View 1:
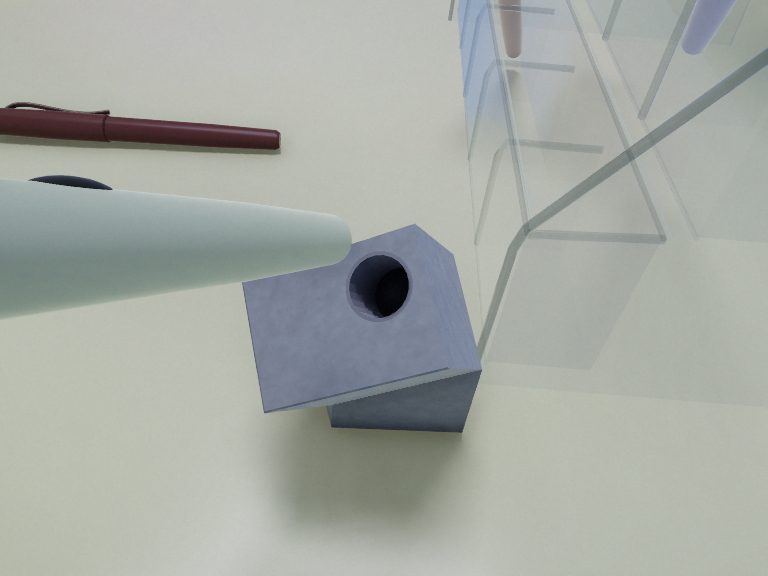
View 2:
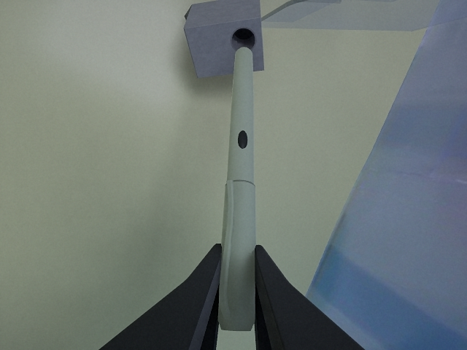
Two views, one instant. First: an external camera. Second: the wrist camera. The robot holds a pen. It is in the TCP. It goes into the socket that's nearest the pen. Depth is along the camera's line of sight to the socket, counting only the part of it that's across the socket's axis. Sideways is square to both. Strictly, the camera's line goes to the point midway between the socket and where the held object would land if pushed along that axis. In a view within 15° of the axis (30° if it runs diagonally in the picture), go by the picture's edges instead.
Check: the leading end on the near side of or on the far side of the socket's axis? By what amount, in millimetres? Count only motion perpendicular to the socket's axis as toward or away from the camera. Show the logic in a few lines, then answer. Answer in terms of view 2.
View 2: leading end at [243, 52], socket at [243, 40]
View 1: leading end at [332, 239], socket at [378, 286]
Let g be the gap along the axis, d the offset away from view 2's camera, and s the offset to the right in view 2
s ≈ 0.7 mm
In view 2 it looks 6.3 mm out along the axis: 0.42 g + 0.91 d = 6.3
In view 1 it looks 12.0 mm out along the axis: 0.37 g - 0.41 d - 0.83 s = 12.0
Solving: g = 27.6 mm, d = -5.8 mm
Answer: 5.8 mm to the near side
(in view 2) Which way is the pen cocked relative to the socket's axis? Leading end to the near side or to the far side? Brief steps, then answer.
If it were straight, the pen would be seen about 27° from end-on
It's seen about 39° from end-on
Its back end leans 39 - 27 = 12° to the far side, so its leading end points to the near side
Answer: near side
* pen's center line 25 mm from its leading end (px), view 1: [270, 241]
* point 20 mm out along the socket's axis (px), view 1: [345, 273]
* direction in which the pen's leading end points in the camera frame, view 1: [0.31, -0.09, 0.95]
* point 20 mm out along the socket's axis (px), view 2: [242, 55]
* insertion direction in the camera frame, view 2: [0.04, -0.77, 0.63]
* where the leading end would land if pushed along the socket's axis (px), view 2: [244, 31]
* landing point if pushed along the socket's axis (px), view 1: [379, 263]
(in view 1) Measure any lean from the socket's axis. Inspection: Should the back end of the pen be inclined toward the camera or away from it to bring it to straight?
The back end should be inclined 7° away from the camera.
